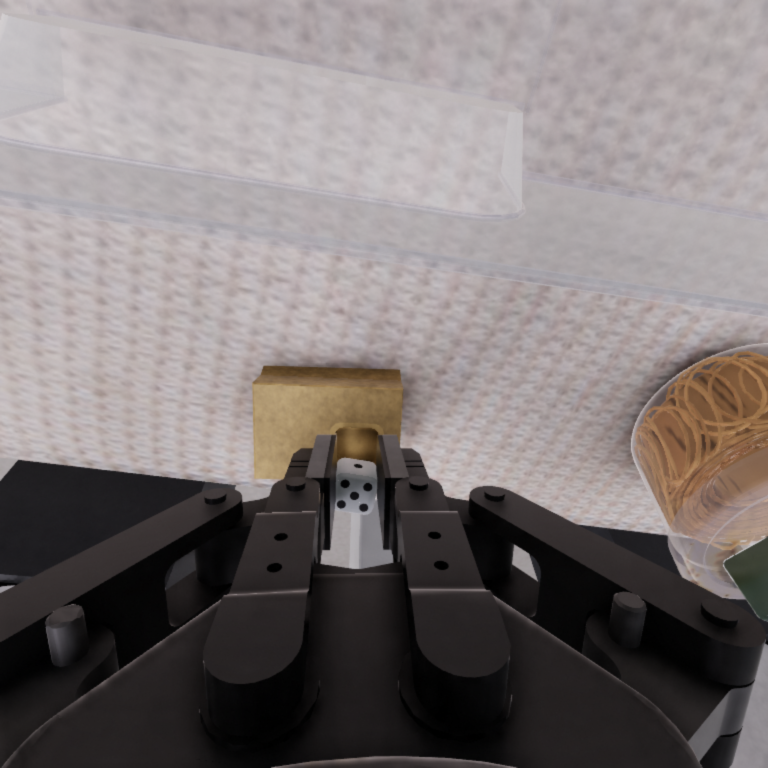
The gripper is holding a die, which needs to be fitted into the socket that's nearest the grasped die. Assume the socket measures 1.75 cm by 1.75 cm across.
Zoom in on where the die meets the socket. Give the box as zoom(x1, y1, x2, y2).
zoom(280, 410, 400, 530)
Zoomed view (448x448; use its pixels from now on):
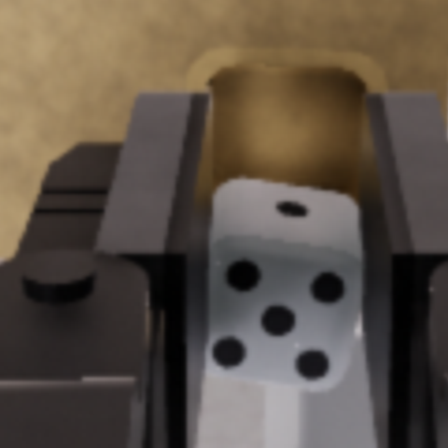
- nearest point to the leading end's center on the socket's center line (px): (281, 195)
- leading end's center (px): (278, 246)
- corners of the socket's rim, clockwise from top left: (205, 63), (370, 69), (363, 221), (202, 216)
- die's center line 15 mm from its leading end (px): (278, 319)
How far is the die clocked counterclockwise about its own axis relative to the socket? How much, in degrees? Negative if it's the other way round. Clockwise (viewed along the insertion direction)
-8
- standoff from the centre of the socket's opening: 13.7 mm
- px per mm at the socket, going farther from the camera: 8.7
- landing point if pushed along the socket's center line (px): (282, 191)
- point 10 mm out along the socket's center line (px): (282, 180)
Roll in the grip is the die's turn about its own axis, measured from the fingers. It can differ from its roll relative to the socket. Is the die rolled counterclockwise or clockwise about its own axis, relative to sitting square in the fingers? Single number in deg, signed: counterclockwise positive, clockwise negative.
-10
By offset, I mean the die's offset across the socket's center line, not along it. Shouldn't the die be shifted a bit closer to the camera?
Yes
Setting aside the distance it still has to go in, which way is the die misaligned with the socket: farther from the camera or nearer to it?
Farther
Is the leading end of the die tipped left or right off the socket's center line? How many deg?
left, 2 degrees
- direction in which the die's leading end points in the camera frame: [-0.06, -0.25, 0.97]
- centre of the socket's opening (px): (285, 143)
